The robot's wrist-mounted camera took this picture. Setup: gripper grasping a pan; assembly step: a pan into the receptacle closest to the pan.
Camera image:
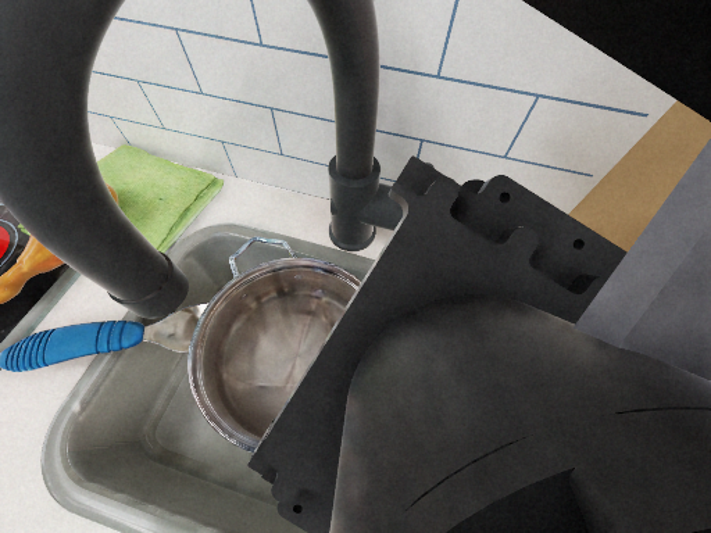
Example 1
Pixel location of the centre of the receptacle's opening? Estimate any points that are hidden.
[300, 372]
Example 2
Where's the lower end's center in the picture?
[297, 357]
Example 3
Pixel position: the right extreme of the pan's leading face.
[368, 359]
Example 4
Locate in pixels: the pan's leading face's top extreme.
[303, 293]
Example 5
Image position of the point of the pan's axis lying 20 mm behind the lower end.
[295, 347]
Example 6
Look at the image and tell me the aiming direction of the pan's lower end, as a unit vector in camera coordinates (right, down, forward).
[-0.11, 0.52, 0.85]
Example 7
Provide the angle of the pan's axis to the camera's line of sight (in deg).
15
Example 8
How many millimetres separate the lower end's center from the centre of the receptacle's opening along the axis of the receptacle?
Unclear when looking along the axis: probably 1 to 22 mm. A look from the side would settle it.
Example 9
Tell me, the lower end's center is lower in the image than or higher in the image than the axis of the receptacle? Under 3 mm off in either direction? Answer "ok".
Higher
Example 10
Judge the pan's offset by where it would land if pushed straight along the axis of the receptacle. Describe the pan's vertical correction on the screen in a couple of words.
Move it down
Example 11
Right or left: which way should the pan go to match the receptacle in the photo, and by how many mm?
Right, 2 mm
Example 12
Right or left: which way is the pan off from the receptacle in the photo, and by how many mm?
Left, 2 mm
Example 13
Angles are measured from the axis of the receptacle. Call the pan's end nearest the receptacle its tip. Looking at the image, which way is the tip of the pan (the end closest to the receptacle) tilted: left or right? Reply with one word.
left
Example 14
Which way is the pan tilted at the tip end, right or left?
Left
